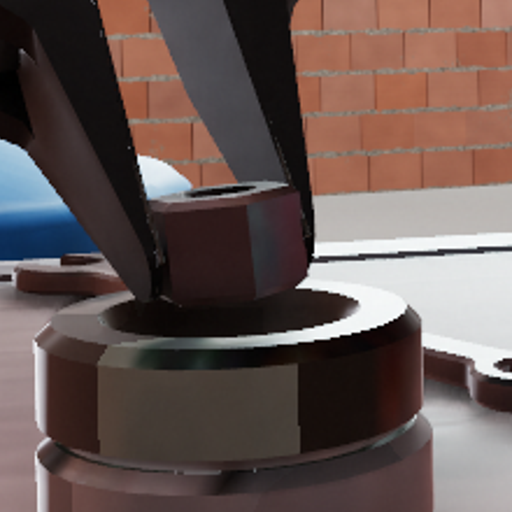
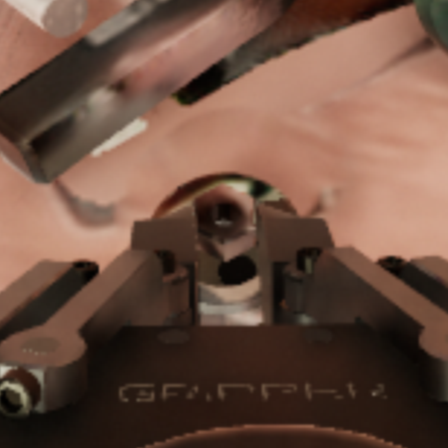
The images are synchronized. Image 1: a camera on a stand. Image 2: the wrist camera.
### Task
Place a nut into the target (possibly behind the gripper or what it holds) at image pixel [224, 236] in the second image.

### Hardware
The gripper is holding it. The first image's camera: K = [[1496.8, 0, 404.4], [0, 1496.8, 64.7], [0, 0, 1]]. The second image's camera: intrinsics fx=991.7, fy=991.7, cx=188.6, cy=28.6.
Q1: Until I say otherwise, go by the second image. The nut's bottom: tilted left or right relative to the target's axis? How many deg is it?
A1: Left, 4°
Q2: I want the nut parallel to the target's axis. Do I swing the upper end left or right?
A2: Left
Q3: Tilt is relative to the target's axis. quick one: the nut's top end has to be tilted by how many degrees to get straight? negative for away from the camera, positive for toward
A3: -3°
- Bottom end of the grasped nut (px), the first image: (230, 291)
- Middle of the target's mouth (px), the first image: (230, 310)
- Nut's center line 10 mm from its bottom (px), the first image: (219, 191)
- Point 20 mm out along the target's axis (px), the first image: (225, 109)
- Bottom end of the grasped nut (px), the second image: (223, 232)
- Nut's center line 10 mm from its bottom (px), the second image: (223, 211)
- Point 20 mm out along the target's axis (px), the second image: (218, 191)
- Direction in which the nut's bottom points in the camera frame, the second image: [0.01, 0.63, 0.77]
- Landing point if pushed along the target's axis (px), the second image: (223, 237)
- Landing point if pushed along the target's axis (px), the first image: (230, 310)
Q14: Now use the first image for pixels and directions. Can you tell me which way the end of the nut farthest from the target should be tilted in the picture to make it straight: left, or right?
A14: Right
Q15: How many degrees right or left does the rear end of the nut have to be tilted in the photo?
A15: 5° right.
